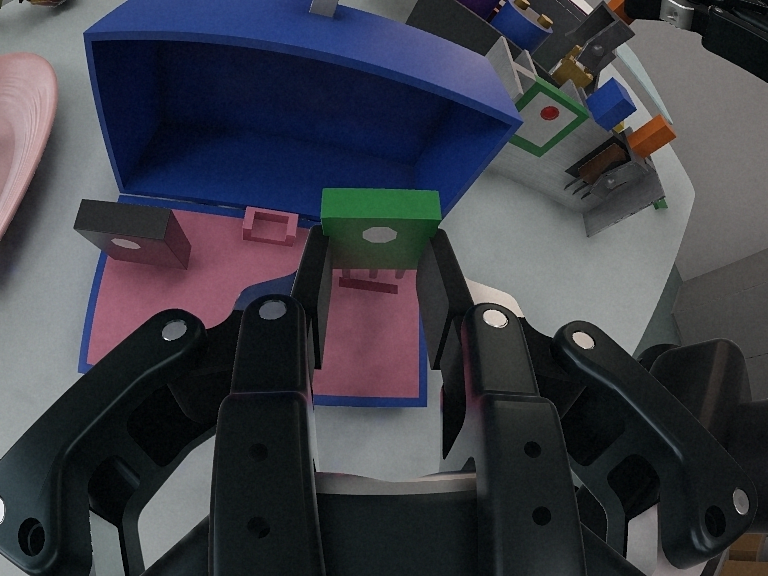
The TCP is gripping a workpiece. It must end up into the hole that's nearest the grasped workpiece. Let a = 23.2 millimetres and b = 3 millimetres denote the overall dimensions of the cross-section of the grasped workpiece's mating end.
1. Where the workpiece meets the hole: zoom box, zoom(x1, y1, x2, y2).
zoom(310, 170, 530, 390)
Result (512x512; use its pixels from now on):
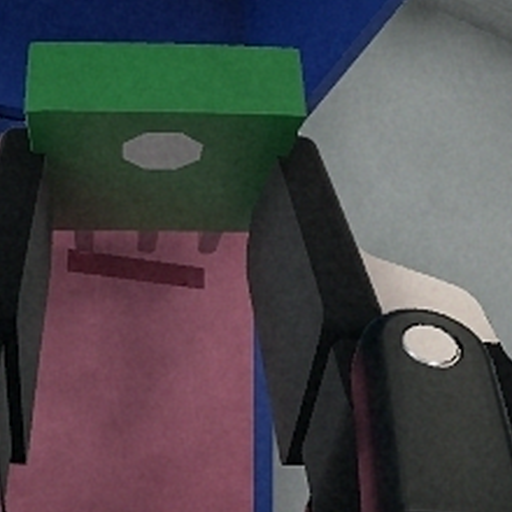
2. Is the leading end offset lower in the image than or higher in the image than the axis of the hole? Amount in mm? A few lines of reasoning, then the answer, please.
Leading end at [145, 251], hole at [137, 269]
Gap along the axis ≈ 3.5 mm
Pushed straight in, it lands at [138, 257]
Its miss has a component of 12.2 px up in the image
Scale that way ≈ 5.52 px/mm
Offset = 12.2 / 5.52 = 2.2 mm
Final answer: 2.2 mm higher
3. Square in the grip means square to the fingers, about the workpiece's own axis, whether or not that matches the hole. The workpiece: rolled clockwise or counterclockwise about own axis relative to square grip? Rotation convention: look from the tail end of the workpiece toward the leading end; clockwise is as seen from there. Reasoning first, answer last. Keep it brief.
Across its leading end, its midline runs from [81, 251] to [209, 251]
Square in the fingers, that would run from [81, 248] to [209, 253]
So it's rolled about 2° counterclockwise
Final answer: Counterclockwise
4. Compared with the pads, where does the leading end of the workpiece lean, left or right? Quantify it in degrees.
1° right
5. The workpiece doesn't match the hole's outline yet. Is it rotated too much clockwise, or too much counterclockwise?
It's rotated too much counterclockwise.
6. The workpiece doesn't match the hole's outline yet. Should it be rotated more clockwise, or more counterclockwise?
It should be rotated more clockwise.
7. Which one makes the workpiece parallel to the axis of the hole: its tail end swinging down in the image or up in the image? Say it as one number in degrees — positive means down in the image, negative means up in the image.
1
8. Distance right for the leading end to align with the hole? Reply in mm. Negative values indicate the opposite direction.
-0.1
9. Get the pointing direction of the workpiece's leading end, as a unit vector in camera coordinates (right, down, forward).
[-0.07, 0.32, 0.94]
